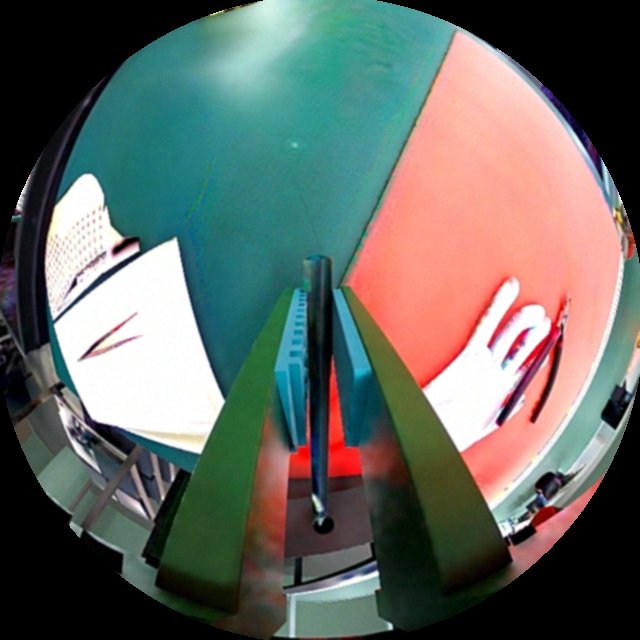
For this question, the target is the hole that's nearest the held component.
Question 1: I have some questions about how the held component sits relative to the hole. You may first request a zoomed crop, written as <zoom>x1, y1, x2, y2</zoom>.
<zoom>270, 480, 370, 580</zoom>
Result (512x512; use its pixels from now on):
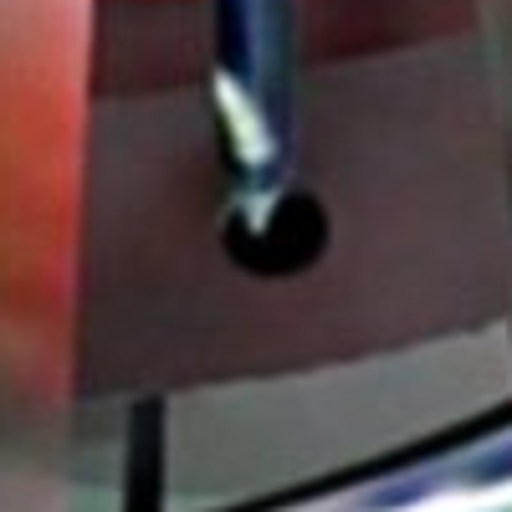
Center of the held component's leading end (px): [256, 227]
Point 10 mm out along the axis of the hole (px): [273, 222]
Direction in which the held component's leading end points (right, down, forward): [0.00, 0.99, 0.14]
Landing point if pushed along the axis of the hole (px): [256, 229]

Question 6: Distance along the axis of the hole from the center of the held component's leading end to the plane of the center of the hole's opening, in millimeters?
Hard to tell from nearly end-on: probably 1 to 17 mm. A side view would help.
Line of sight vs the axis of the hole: 4 degrees

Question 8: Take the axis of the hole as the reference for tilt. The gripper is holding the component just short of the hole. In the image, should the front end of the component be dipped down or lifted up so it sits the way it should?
up
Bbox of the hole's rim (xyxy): [218, 181, 328, 275]
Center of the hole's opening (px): [273, 228]
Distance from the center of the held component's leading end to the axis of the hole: 2 mm
